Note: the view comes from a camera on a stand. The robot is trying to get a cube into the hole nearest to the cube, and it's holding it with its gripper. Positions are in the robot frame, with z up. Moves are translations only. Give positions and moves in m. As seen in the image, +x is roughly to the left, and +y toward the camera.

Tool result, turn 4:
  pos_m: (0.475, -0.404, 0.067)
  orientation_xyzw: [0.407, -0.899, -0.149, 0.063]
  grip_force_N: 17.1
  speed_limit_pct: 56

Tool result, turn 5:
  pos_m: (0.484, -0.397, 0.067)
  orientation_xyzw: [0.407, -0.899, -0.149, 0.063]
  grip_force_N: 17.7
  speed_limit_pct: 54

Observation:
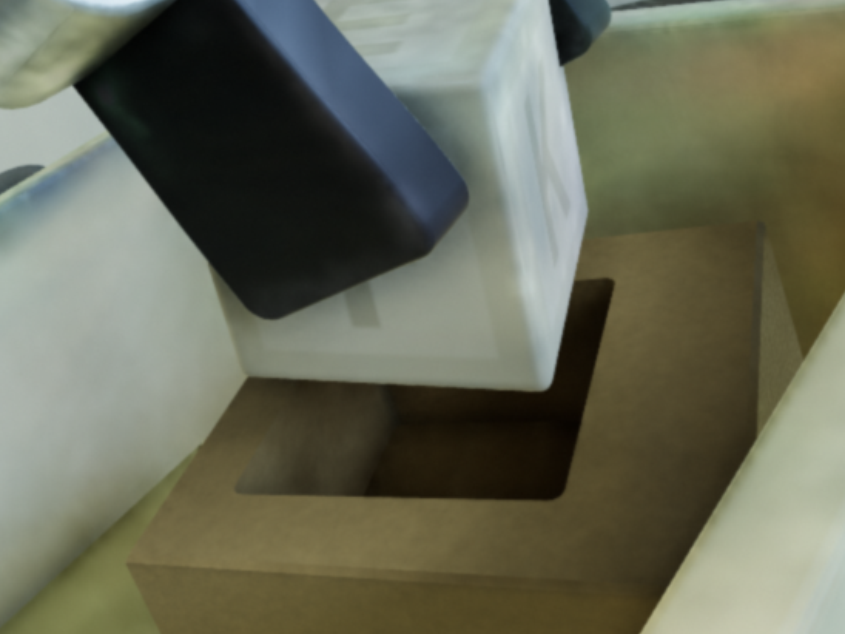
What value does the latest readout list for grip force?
17.7 N
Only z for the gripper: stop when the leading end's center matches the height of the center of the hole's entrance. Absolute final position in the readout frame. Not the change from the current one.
(0.484, -0.397, 0.061)
